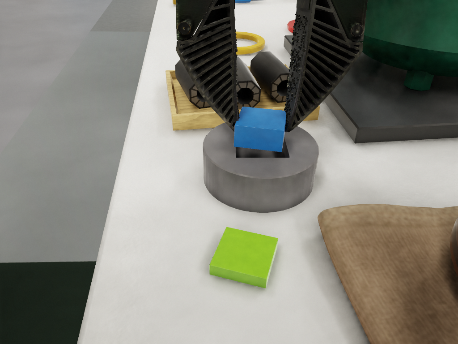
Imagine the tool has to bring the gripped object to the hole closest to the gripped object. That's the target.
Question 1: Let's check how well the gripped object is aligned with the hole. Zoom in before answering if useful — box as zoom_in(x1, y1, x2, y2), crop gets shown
zoom_in(220, 80, 330, 190)
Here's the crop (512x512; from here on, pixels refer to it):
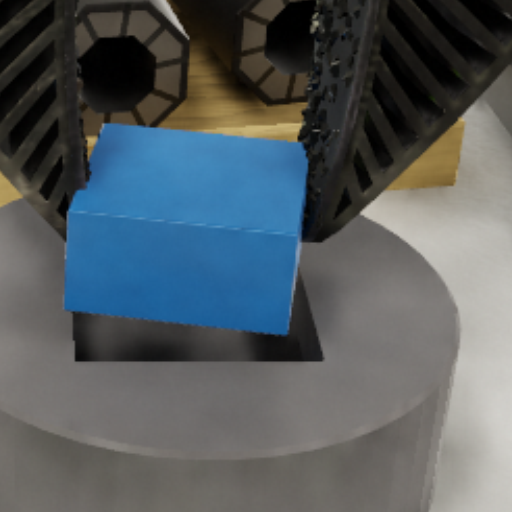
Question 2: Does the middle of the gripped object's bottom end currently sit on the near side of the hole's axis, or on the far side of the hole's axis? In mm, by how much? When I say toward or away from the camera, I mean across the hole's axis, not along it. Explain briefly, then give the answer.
Bottom at (187, 273), hole at (189, 296)
Gap along the axis ≈ 3.8 mm
Pushed straight in, it lands at (185, 303)
Its miss has a component of 7.0 px to the near side
Scale that way ≈ 4.6 px/mm
Offset = 7.0 / 4.6 = 1.5 mm
=> near side, 1.5 mm
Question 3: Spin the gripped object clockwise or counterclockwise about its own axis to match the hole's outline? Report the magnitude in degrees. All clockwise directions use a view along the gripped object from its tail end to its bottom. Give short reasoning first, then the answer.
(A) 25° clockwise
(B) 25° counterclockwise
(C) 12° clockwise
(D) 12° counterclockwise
Across its bottom, its midline runs from (81, 262) to (295, 285)
Matched to the hole, that would run from (80, 272) to (294, 275)
So it's rolled about 12° clockwise
=> D
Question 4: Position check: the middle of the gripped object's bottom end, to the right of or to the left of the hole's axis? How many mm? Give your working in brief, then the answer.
Bottom at (187, 273), hole at (189, 296)
Gap along the axis ≈ 3.8 mm
Pushed straight in, it lands at (185, 303)
Its miss has a component of 3.0 px left
Scale that way ≈ 8.86 px/mm
Offset = 3.0 / 8.86 = 0.3 mm
=> left, 0.3 mm
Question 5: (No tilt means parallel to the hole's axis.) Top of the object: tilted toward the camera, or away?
Away
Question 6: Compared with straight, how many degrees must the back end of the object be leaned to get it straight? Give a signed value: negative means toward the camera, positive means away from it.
-3°
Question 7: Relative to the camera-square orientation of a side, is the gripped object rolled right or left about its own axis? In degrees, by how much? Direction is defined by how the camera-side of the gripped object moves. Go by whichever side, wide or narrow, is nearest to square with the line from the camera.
left, 5°
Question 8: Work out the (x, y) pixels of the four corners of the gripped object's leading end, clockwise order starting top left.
(98, 217), (302, 239), (287, 337), (63, 311)
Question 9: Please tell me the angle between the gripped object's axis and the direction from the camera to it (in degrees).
63°
